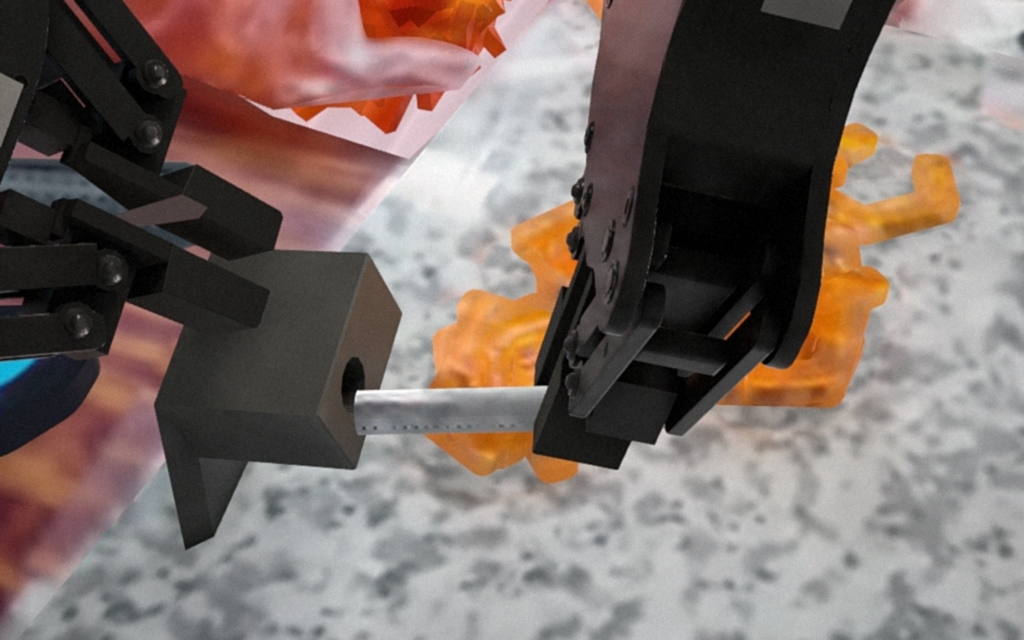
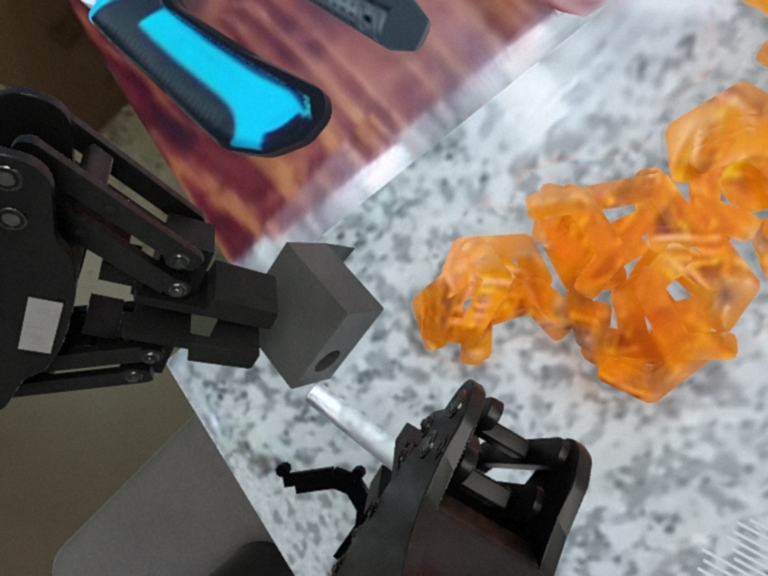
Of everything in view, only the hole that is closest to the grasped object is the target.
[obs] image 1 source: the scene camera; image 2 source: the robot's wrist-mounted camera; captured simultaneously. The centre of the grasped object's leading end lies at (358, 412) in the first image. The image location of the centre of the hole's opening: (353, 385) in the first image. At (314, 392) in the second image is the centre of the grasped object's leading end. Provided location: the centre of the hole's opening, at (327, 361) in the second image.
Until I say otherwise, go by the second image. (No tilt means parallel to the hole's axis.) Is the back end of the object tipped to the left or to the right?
right
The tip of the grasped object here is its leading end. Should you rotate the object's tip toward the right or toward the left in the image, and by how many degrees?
Toward the right, 13°
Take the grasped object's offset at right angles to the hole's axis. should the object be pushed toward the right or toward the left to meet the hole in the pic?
toward the right
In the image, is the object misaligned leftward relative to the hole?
Yes
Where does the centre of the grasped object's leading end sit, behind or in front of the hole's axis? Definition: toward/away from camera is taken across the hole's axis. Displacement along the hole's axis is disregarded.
behind
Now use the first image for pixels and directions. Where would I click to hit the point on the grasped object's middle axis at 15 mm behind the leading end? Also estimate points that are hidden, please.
(443, 411)
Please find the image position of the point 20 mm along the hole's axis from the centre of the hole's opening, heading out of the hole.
(456, 391)
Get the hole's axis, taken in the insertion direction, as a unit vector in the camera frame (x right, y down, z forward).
[-0.94, -0.05, 0.33]
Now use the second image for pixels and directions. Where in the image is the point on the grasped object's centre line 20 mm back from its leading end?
(362, 430)
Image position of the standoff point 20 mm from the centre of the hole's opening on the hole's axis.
(364, 407)
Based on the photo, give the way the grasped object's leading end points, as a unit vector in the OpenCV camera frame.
[-0.78, -0.53, 0.32]
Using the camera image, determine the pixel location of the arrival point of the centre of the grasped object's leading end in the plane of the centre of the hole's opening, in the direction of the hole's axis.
(304, 380)
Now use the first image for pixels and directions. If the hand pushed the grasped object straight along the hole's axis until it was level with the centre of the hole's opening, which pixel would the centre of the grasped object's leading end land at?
(331, 410)
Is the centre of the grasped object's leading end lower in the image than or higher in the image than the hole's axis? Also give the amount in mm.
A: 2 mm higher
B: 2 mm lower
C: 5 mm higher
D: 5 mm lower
D
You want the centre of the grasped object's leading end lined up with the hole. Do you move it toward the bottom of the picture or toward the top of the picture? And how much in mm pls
5 mm up
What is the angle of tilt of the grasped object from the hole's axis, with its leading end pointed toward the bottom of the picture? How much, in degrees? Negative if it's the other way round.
5
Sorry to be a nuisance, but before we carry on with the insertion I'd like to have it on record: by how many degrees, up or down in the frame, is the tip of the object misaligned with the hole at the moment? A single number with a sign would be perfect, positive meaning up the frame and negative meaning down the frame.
-5°
